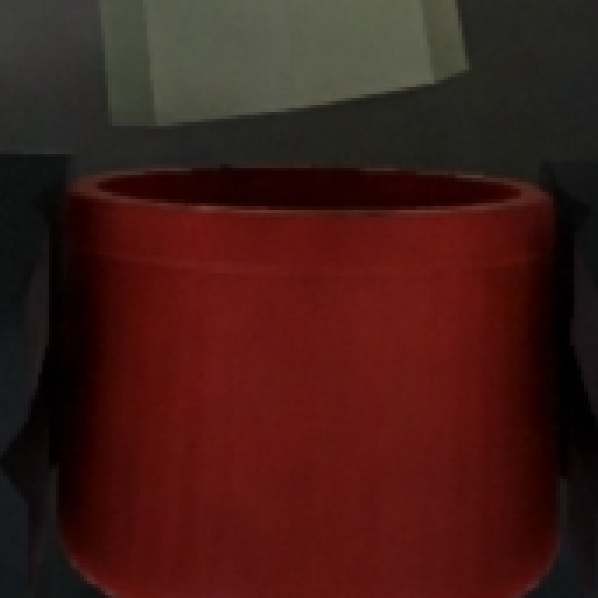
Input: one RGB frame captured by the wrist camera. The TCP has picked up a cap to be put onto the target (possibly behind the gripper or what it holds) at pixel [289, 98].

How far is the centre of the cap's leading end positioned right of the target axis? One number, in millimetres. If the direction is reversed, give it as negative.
0
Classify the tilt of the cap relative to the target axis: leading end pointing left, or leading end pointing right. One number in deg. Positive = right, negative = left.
9
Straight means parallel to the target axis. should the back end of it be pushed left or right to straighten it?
right
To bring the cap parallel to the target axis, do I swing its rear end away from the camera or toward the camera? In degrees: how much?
Away, 1°
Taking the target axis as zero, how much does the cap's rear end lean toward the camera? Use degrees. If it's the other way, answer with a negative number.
1
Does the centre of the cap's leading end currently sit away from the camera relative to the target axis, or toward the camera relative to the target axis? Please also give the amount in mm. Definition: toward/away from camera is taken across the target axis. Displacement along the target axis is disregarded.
Unclear from this view: somewhere between 22 mm toward and 3 mm toward. I'd look again from closer, or from another side.
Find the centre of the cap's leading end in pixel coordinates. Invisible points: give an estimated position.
(307, 185)
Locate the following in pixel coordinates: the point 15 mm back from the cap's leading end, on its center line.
(307, 466)
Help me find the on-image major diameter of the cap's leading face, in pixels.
495 px
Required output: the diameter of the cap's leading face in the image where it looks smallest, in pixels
49 px
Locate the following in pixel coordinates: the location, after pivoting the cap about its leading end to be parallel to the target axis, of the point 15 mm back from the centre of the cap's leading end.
(345, 461)
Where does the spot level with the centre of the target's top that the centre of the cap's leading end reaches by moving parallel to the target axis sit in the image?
(296, 104)
